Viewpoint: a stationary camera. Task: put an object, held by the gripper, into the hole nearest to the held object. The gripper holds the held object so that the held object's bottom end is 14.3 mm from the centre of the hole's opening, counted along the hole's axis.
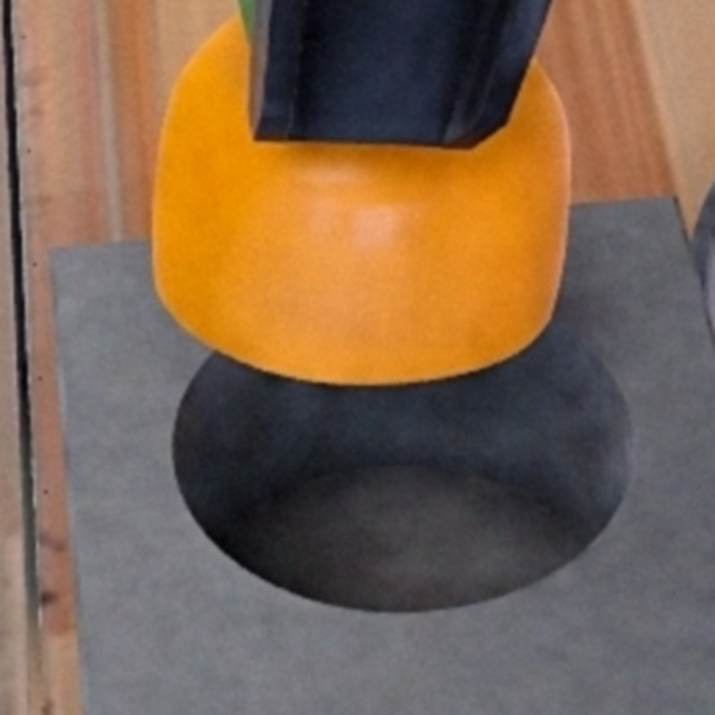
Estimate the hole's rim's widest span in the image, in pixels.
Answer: 461
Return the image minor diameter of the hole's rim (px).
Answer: 331
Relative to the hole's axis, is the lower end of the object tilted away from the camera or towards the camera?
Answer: Towards
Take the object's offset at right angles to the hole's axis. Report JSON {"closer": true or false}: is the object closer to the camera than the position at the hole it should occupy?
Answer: {"closer": false}
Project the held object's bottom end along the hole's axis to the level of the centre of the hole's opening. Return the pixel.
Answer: (354, 398)
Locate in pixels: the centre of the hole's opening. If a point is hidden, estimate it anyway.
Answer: (403, 439)
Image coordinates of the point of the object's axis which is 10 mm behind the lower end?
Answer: (362, 195)
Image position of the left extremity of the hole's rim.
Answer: (171, 439)
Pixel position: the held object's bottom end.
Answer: (353, 291)
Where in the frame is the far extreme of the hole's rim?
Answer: (402, 278)
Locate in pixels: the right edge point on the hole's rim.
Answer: (634, 439)
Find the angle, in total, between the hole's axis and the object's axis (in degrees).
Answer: 16
